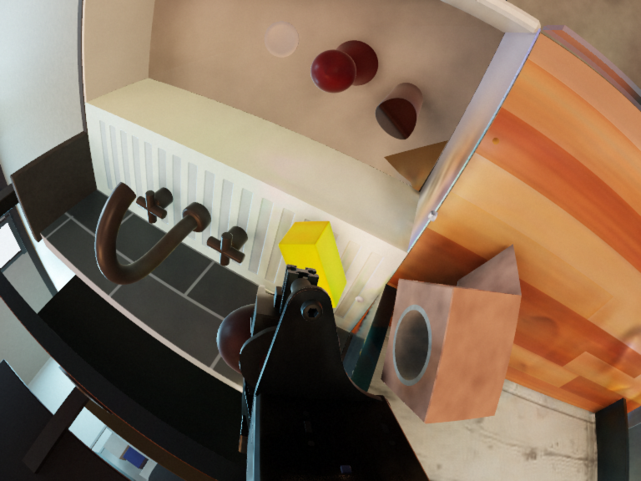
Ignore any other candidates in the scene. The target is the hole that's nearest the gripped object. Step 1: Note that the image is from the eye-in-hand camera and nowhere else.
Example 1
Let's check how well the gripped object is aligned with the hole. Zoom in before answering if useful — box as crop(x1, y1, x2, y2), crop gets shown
crop(150, 160, 470, 480)
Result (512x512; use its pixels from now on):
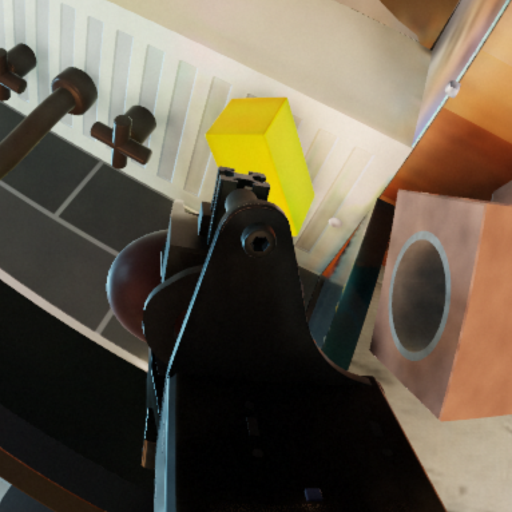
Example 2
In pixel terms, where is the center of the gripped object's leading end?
(302, 294)
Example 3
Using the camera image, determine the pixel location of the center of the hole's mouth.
(416, 295)
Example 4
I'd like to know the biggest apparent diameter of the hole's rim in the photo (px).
113 px
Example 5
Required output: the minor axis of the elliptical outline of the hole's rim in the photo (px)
53 px
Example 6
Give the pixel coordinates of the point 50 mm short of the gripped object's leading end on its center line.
(144, 287)
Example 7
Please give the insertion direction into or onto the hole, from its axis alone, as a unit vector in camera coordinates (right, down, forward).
[0.97, 0.16, 0.17]
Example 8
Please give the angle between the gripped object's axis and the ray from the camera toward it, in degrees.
75.4°
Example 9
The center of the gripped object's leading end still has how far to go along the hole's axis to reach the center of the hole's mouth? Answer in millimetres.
43 mm
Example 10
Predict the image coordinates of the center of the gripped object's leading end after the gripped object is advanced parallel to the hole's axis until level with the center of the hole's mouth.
(419, 302)
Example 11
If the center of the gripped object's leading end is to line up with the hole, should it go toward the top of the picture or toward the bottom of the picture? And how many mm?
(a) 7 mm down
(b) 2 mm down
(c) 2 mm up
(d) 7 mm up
c
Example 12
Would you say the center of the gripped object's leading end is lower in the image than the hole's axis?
Yes
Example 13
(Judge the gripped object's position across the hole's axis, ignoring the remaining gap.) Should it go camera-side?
No.
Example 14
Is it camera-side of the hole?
Yes.
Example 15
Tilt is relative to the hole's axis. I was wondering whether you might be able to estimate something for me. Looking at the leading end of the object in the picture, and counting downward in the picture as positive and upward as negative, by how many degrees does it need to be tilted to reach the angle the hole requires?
+4.3°
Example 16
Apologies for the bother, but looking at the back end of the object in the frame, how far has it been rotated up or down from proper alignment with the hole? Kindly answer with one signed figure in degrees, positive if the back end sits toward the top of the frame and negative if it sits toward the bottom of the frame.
-4.3°
